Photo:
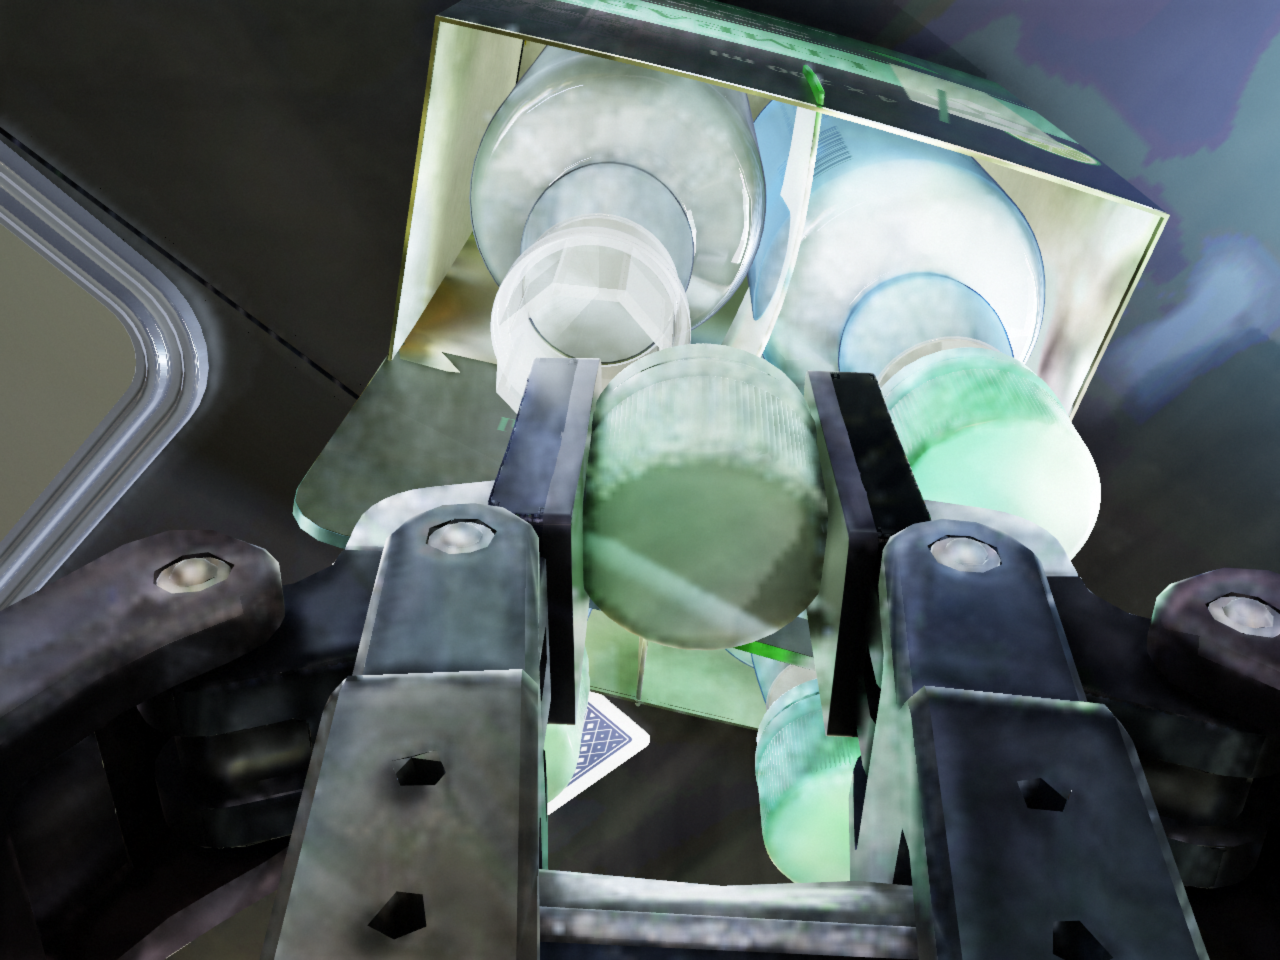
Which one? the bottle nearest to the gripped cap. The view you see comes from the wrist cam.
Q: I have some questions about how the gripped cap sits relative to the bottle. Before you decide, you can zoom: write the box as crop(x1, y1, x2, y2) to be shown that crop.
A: crop(300, 110, 990, 800)
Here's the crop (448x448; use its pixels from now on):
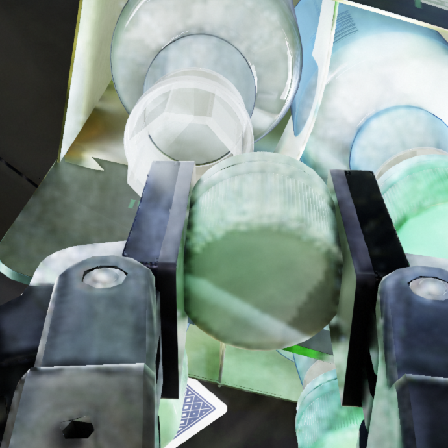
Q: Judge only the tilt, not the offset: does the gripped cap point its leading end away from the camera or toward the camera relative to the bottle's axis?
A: toward
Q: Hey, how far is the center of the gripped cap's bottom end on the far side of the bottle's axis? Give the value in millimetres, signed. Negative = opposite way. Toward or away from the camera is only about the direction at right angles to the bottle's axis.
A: 5
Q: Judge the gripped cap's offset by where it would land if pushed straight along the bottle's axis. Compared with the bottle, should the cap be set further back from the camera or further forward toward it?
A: Further forward
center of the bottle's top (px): x=183, y=167
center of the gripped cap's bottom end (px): x=259, y=217
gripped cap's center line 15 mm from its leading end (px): x=260, y=270
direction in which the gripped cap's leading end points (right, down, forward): [0.03, -0.56, 0.83]
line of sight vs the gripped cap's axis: 32.1 deg
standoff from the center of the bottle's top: 7 mm
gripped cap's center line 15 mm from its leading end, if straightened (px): x=260, y=262
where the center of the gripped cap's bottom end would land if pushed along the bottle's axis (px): x=259, y=199
